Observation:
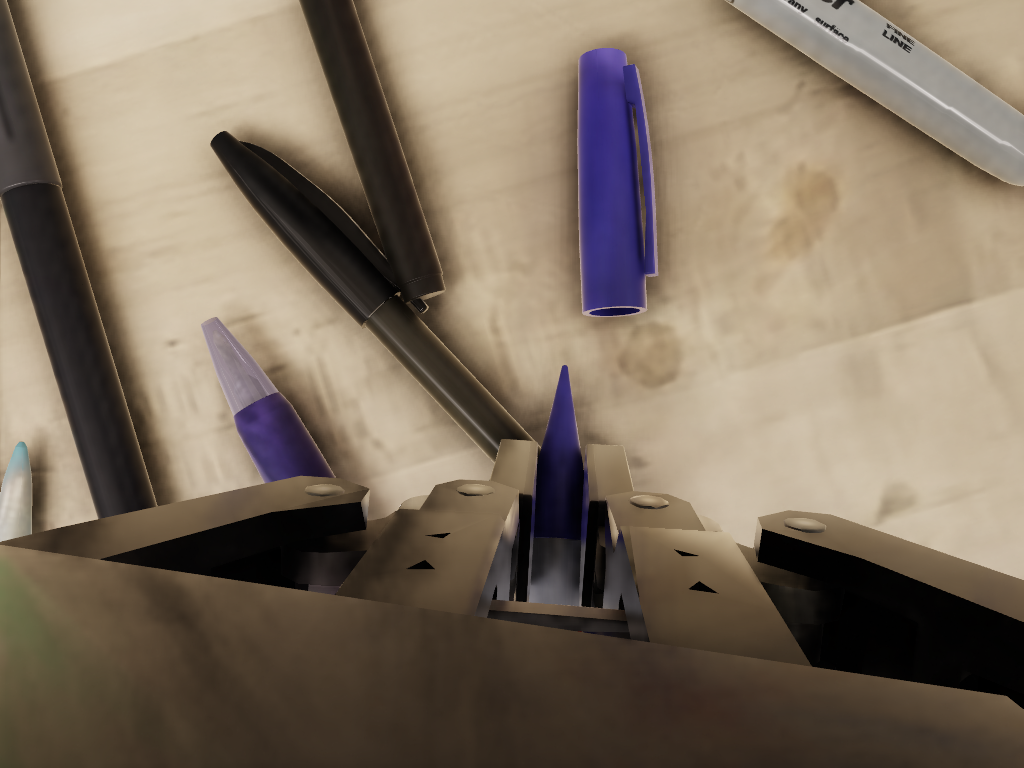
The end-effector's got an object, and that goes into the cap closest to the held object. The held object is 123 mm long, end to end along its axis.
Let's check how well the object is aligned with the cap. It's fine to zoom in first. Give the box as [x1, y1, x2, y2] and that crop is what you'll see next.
[440, 200, 700, 460]
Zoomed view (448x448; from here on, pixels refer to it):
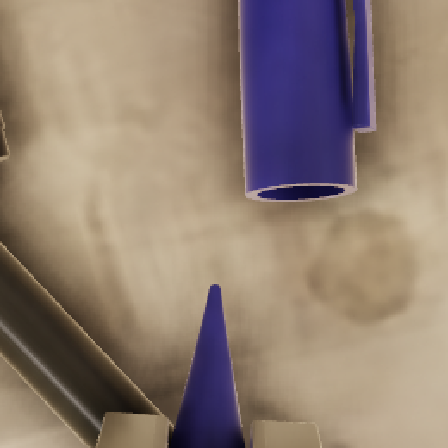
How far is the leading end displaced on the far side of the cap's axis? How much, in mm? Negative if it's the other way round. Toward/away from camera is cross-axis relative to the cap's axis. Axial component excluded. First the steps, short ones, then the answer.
Leading end at x=215, y=285, cap at x=300, y=192
Gap along the axis ≈ 9.3 mm
Pushed straight in, it lands at x=211, y=198
Its miss has a component of 1.1 px to the far side
Scale that way ≈ 1.46 px/mm
Offset = 1.1 / 1.46 = 0.8 mm
Final answer: 0.8
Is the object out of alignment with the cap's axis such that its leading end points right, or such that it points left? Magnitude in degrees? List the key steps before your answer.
Leading end at x=215, y=285
10 mm back along its center line: x=210, y=376
If it were straight, that would be at x=219, y=378
The difference has a component of 7.7 px left
At about 9.48 px/mm, that's 7.7 / 9.48 = 0.8 mm
Its rear end leans asin(0.8 / 10) = 5° that way, so its leading end points right
Final answer: right, 5°
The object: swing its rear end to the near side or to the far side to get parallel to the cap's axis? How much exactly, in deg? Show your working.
If it were straight, the object would be seen about 84° from end-on
It's seen about 73° from end-on
Its rear end leans 84 - 73 = 11° to the near side, so its leading end points to the far side
Final answer: far side, 11°
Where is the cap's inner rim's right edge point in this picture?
x=345, y=190
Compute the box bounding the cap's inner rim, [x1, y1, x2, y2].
[256, 185, 345, 199]
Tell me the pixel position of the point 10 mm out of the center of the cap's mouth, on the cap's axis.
x=305, y=286
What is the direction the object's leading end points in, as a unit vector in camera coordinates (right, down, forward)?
[0.06, -0.96, 0.27]
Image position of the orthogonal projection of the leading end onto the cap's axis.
x=305, y=280
